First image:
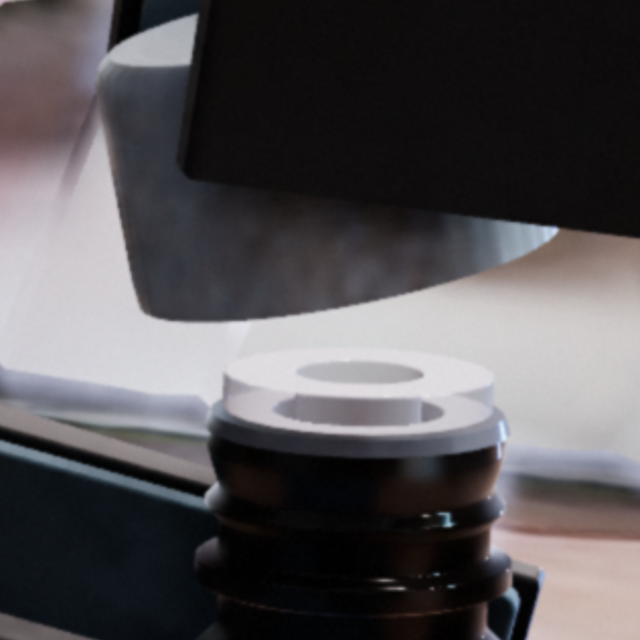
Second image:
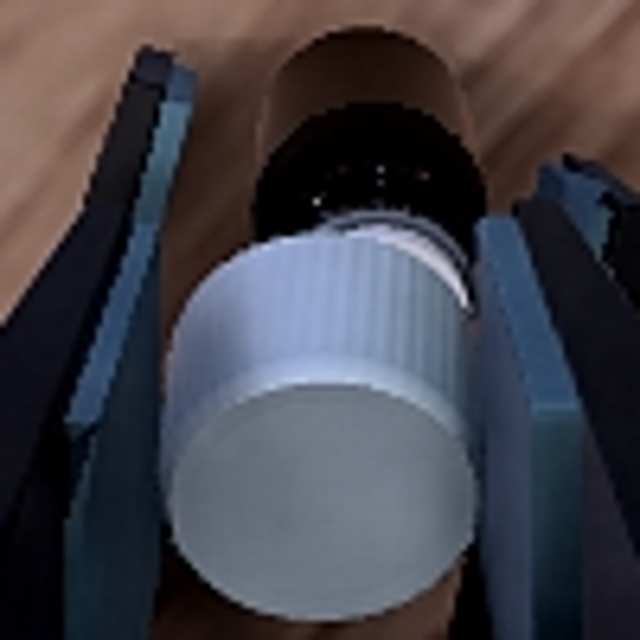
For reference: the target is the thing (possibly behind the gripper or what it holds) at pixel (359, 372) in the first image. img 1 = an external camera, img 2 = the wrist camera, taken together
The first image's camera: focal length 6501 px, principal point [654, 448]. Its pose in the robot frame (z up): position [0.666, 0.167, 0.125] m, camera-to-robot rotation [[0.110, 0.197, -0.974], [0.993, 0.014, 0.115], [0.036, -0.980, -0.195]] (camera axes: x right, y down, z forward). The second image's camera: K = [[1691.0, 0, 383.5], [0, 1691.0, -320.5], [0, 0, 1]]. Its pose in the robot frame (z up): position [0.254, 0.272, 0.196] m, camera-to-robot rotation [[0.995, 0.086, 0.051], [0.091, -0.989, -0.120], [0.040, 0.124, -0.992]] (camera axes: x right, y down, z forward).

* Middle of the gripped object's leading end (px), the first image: [349, 263]
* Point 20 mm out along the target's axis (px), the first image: [367, 55]
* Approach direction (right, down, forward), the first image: [-0.04, 0.98, 0.19]
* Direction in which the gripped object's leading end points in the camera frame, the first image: [0.18, 0.96, 0.22]
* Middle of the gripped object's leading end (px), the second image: [324, 360]
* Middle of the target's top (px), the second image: [378, 324]
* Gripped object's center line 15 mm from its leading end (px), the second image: [323, 494]
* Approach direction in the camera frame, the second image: [-0.04, -0.12, 0.99]
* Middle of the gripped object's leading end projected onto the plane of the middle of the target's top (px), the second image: [324, 325]
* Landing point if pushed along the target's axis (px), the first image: [347, 357]
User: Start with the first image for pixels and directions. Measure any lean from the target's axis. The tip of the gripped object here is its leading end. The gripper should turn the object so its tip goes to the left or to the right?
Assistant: So the tip goes to the left.
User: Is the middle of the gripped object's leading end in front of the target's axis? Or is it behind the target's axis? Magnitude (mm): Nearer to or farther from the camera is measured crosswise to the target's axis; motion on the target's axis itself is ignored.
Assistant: Behind, 4.9 mm
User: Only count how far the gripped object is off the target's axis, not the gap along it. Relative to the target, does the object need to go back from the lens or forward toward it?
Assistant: Forward toward the lens, 4.9 mm.
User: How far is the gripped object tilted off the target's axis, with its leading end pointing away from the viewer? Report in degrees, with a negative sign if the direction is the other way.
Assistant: 1
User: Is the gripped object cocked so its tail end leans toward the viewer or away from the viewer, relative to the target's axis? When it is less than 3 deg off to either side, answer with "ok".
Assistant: ok
